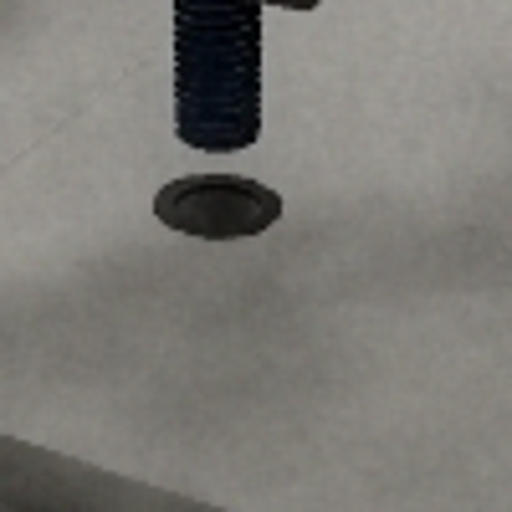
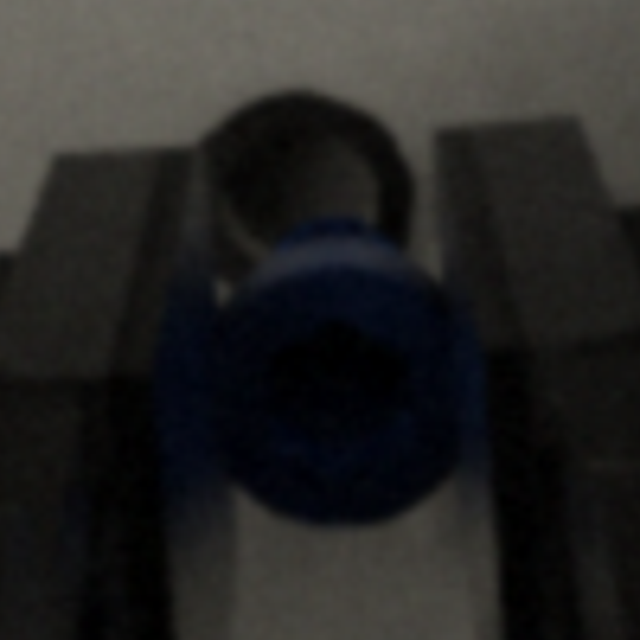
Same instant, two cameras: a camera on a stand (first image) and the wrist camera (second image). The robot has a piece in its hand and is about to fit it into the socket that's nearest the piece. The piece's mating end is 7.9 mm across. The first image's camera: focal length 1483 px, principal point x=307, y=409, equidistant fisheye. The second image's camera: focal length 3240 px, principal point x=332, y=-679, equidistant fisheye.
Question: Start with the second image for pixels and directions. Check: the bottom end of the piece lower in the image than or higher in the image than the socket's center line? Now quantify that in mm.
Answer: Lower, 3.4 mm

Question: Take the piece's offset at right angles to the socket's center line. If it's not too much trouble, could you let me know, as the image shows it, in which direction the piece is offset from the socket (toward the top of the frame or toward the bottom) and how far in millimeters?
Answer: Toward the bottom of the frame, 3.4 mm

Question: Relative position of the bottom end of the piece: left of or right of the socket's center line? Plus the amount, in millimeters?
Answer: Right, 2.0 mm

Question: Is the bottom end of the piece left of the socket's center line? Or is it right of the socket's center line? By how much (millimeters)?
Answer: Right, 2.0 mm

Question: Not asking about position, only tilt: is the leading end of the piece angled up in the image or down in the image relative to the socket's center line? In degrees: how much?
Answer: Up, 1.3 degrees

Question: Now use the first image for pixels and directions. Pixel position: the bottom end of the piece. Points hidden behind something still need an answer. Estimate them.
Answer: x=218, y=134

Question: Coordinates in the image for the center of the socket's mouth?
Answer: x=217, y=204

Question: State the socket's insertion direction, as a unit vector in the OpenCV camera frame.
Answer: [-0.04, 0.79, 0.61]

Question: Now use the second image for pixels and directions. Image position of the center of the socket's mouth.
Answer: x=300, y=202

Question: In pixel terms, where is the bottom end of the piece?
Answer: x=337, y=288

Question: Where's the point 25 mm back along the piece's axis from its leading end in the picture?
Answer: x=338, y=386

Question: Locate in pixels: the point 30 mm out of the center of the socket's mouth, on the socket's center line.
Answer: x=298, y=286

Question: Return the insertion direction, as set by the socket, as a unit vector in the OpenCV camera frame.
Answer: [-0.01, 0.14, 0.99]

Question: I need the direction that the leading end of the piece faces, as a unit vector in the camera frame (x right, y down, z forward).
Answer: [0.00, 0.12, 0.99]

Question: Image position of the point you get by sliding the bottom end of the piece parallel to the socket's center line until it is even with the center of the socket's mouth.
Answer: x=335, y=261

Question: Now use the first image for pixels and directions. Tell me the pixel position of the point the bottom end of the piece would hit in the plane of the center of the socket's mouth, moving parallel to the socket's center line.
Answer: x=217, y=224
